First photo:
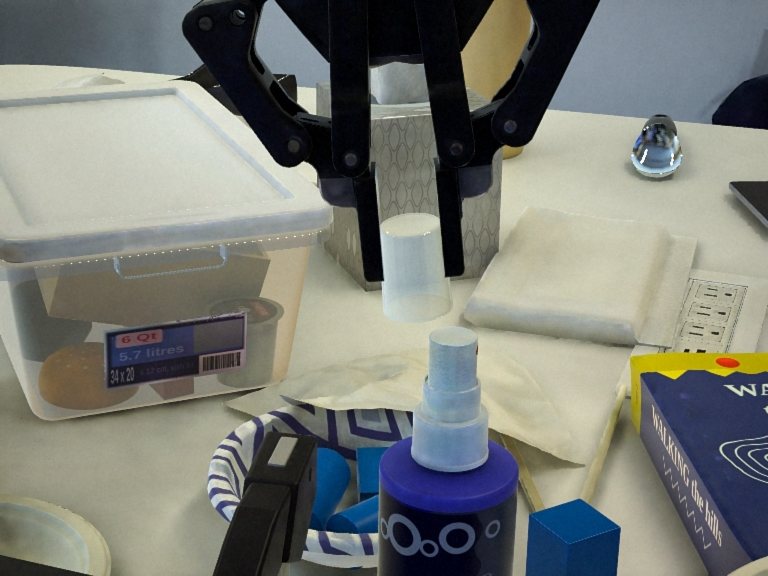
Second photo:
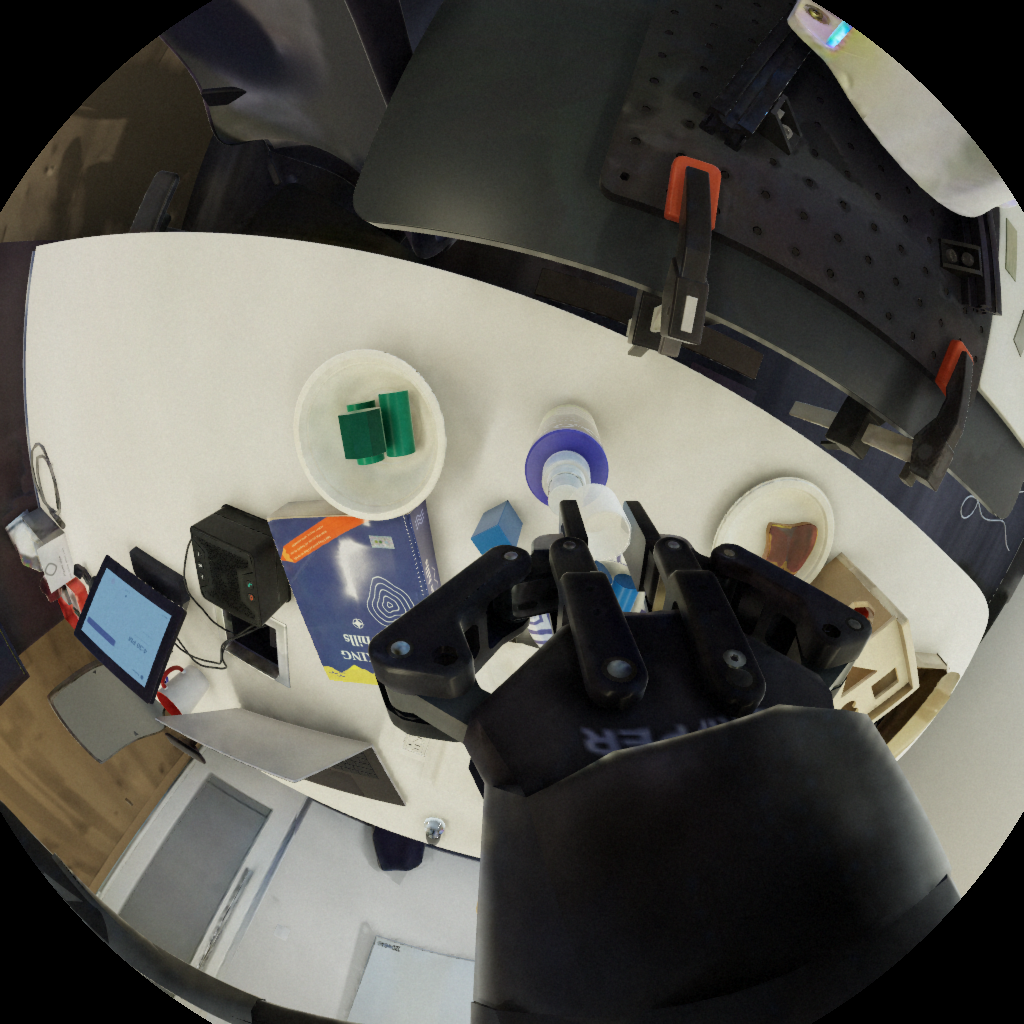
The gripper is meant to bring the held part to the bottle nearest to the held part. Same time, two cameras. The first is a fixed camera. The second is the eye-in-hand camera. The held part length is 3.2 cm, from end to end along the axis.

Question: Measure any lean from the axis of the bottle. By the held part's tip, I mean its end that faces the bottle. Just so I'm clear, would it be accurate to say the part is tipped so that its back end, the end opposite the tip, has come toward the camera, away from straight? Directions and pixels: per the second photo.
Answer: Yes

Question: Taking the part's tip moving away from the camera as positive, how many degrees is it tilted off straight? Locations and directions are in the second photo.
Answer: 1.9°

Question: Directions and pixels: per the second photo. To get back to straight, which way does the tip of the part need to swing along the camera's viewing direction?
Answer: Toward the camera

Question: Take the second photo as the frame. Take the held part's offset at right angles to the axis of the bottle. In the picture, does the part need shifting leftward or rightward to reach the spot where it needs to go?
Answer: It needs shifting leftward.

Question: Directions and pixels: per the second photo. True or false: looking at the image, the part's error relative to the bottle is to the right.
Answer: True

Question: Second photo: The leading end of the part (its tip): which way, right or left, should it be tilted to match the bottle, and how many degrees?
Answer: Right, 6.8°
